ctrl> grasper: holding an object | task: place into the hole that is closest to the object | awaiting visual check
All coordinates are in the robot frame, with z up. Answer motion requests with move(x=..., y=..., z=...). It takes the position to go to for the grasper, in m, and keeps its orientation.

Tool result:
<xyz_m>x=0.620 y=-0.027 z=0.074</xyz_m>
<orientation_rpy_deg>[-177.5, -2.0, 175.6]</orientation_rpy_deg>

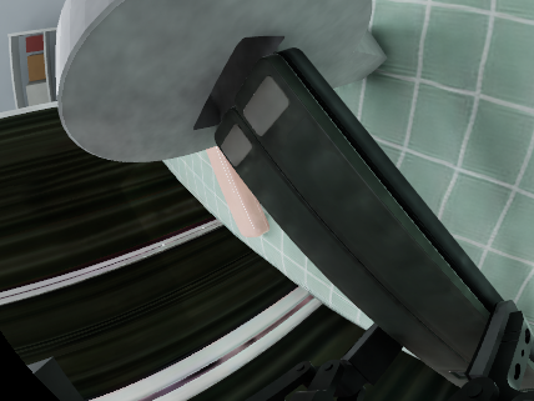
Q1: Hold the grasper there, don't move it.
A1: move(x=0.620, y=-0.027, z=0.074)
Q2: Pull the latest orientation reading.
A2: [-177.5, -2.0, 175.6]
